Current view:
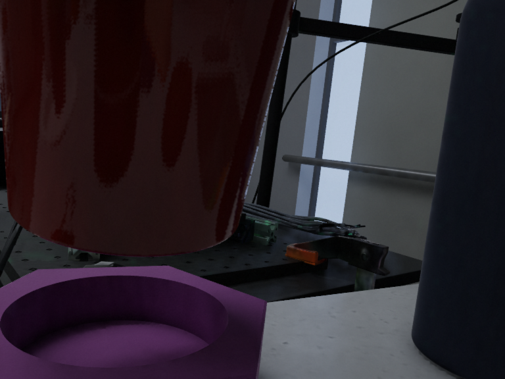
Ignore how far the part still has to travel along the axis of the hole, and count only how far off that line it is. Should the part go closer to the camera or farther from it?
Farther

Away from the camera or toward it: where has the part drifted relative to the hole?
Toward it

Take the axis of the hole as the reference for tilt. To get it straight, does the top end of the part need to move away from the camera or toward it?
Away
